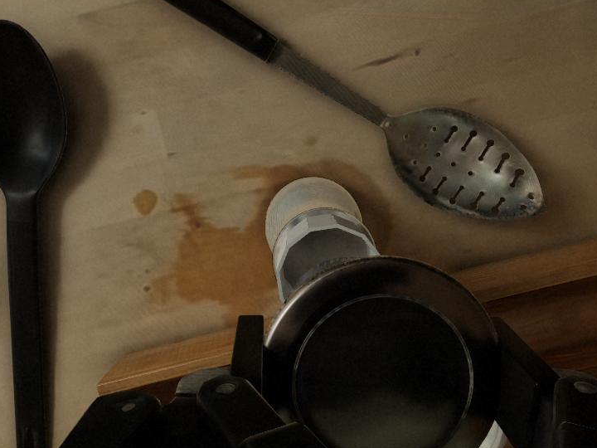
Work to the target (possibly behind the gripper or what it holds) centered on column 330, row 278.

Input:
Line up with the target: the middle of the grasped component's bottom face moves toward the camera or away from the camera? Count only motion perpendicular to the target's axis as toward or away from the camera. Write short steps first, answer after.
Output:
Leading end at (347, 321), target at (330, 278)
Gap along the axis ≈ 10.6 mm
Pushed straight on, it lands at (344, 312)
Its miss has a component of 37.2 px away from the camera
Scale that way ≈ 2.55 px/mm
Offset = 37.2 / 2.55 = 14.6 mm
Answer: Toward
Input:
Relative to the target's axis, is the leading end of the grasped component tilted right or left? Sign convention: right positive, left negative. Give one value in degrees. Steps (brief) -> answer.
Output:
Leading end at (347, 321)
50 mm back along its center line: (374, 367)
If it were straight, that would be at (365, 376)
The difference has a component of 10.8 px right
At about 3.64 px/mm, that's 10.8 / 3.64 = 3.0 mm
Its tail end leans asin(3.0 / 50) = 3° that way, so its leading end points left
Answer: -3
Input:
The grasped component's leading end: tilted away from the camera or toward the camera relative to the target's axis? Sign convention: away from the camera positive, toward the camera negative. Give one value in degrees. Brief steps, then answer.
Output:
If it were straight, the grasped component would be seen about 18° from end-on
It's seen about 17° from end-on
Its tail end leans 18 - 17 = 1° toward the camera, so its leading end points away from the camera
Answer: 1
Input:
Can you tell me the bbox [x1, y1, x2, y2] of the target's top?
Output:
[276, 224, 384, 330]
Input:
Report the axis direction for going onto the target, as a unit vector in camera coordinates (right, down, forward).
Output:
[0.01, -0.14, 0.99]
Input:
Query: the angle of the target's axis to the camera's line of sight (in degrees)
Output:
14 degrees
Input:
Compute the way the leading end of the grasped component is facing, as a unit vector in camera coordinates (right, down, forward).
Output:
[-0.04, -0.10, 0.99]
